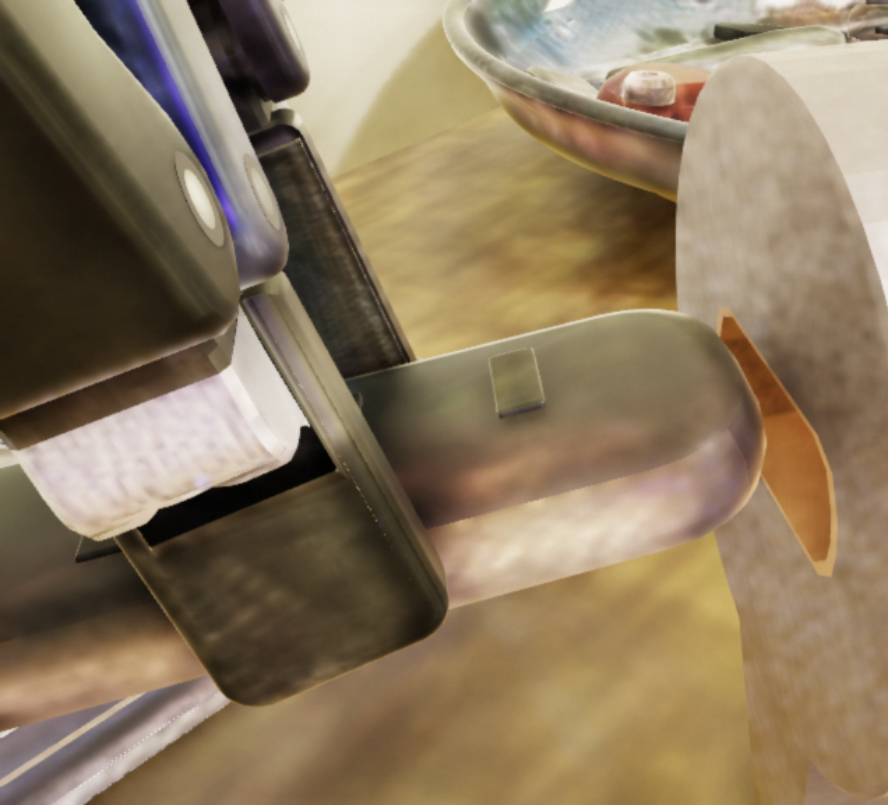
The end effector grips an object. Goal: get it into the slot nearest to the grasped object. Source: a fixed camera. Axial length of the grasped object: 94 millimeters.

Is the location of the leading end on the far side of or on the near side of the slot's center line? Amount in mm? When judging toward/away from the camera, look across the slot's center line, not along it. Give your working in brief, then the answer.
Leading end at x=749, y=391, slot at x=769, y=430
Gap along the axis ≈ 3.1 mm
Pushed straight in, it lands at x=776, y=386
Its miss has a component of 14.9 px to the near side
Scale that way ≈ 2.47 px/mm
Offset = 14.9 / 2.47 = 6.0 mm
Final answer: Near side, 6.0 mm
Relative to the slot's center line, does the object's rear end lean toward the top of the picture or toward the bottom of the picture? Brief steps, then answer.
Leading end at x=749, y=391
50 mm back along its center line: x=293, y=511
If it were straight, that would be at x=274, y=473
The difference has a component of 40.4 px toward the bottom of the picture
At about 9.76 px/mm, that's 40.4 / 9.76 = 4.1 mm
Its rear end leans asin(4.1 / 50) = 5° that way, so its leading end points toward the top of the picture
Final answer: Down
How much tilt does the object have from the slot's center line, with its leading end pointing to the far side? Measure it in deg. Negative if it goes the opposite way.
-7
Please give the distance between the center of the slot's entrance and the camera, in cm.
14.5 cm
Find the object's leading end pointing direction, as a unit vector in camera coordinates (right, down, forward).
[0.96, -0.25, 0.11]
